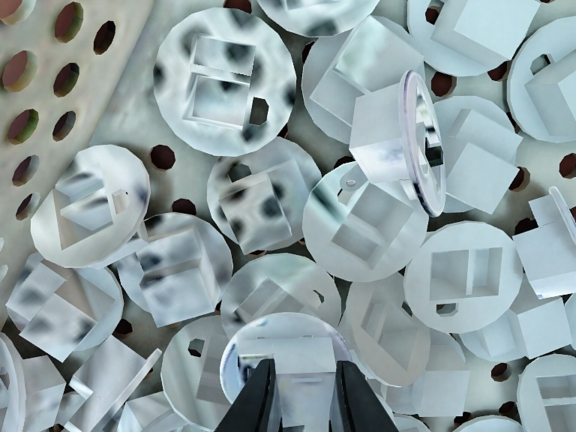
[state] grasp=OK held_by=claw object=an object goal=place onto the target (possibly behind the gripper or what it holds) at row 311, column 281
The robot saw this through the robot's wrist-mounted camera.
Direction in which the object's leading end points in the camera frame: [-0.03, -0.27, 0.96]
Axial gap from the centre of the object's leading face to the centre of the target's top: 10.8 mm
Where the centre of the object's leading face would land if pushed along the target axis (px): (284, 343)
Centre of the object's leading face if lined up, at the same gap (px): (283, 333)

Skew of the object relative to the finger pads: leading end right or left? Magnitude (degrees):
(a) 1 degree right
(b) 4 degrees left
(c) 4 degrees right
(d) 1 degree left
b

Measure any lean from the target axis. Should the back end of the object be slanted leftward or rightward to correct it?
It should be slanted rightward.

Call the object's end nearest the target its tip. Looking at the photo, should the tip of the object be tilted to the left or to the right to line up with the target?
To the left.

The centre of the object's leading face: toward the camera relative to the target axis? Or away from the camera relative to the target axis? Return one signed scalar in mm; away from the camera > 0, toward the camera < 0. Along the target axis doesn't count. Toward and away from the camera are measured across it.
10.0
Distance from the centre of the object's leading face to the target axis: 10.0 mm
